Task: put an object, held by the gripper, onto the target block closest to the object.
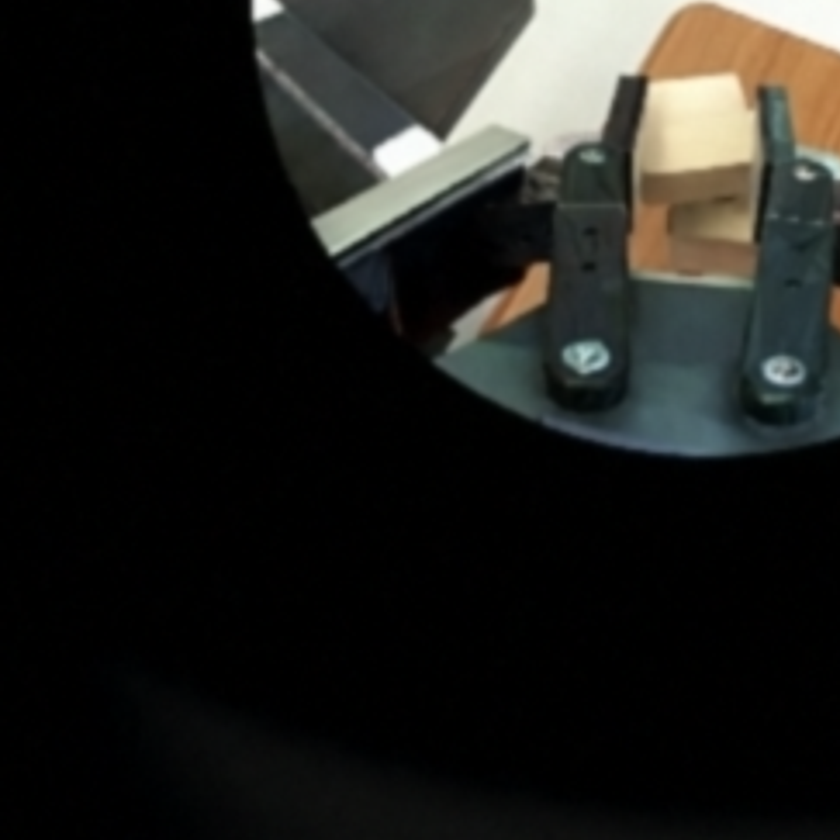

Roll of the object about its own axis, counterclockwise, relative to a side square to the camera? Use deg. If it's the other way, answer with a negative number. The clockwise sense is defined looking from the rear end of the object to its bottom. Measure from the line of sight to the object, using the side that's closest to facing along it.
15
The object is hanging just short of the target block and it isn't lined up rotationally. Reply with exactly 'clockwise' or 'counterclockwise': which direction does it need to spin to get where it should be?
clockwise
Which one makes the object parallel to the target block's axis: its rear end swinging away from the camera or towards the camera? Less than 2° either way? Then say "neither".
Towards
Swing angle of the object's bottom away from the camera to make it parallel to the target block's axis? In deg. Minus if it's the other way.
10
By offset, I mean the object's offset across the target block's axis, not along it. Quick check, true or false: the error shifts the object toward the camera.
False
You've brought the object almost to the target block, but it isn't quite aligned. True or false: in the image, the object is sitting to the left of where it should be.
True
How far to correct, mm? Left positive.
-10.8 mm
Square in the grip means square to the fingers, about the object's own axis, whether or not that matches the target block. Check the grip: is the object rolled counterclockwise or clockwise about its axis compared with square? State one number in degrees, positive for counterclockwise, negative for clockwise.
15
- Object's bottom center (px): (688, 155)
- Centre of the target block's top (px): (725, 187)
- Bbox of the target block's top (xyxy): [665, 133, 781, 243]
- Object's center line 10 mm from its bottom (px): (690, 132)
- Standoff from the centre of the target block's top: 9.6 mm
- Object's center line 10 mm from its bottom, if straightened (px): (690, 137)
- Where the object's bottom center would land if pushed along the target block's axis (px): (687, 171)
